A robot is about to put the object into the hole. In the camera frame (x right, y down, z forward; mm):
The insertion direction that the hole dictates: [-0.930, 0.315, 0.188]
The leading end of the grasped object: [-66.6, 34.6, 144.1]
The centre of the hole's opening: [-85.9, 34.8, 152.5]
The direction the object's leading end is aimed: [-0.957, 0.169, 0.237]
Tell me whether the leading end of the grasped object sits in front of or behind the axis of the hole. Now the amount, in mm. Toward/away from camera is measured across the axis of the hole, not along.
In front, 4.4 mm
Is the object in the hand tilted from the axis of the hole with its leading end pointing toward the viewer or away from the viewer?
Away
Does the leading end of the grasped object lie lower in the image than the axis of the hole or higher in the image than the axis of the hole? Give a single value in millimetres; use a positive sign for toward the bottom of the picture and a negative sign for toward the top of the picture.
6.3
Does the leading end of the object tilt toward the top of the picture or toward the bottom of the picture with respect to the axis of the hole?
Up
